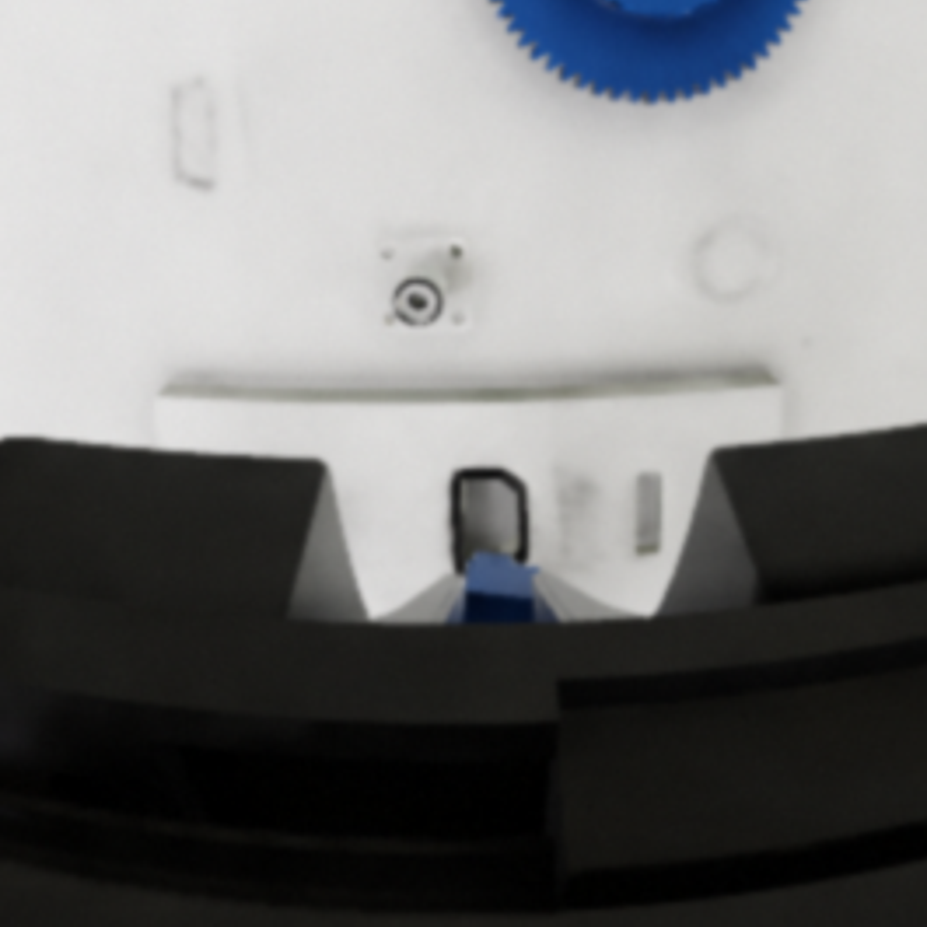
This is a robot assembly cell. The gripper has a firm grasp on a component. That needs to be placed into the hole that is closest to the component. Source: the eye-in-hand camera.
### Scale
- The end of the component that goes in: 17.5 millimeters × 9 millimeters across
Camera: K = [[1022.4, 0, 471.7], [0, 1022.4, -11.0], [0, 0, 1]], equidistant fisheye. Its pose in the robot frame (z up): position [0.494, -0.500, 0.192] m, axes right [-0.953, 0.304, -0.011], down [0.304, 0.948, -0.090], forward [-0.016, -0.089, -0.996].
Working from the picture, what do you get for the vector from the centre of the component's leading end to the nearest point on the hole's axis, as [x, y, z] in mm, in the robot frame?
[-1.6, -6.7, 0.0]
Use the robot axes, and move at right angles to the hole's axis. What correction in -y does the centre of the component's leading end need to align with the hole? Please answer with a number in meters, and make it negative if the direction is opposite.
0.0067
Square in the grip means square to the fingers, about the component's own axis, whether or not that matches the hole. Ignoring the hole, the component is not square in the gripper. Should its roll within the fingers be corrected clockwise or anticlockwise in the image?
Anticlockwise
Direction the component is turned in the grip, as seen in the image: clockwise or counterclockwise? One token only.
clockwise
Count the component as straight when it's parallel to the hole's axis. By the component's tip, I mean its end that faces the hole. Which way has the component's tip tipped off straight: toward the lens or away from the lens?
Away from the lens, by 8°.
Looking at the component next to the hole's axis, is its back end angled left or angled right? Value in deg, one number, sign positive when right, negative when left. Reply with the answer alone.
0
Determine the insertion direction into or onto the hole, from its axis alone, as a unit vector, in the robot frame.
[0.00, 0.00, -1.00]
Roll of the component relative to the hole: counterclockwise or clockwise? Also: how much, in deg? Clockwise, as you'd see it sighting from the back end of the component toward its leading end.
Clockwise, 9°
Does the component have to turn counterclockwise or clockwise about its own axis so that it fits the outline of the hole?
Counterclockwise
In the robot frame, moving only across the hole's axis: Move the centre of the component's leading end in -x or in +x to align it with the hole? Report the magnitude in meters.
-x, 0.0016 m
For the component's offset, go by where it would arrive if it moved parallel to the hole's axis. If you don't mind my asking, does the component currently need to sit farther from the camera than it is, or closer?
closer
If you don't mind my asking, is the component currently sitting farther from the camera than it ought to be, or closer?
farther
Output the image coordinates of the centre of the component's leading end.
(494, 598)
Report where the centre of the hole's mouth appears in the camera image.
(491, 524)
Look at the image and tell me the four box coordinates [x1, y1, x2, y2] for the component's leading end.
[462, 549, 525, 642]
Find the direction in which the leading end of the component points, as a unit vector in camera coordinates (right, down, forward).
[0.01, 0.22, 0.98]
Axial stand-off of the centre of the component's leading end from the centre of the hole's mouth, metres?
0.0168 m
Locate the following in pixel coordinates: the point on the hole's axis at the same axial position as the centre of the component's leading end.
(491, 564)
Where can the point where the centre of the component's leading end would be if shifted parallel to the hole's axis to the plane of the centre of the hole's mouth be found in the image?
(493, 556)
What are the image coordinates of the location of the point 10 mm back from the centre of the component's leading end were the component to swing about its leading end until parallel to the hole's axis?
(495, 626)
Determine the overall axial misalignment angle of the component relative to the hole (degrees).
8°
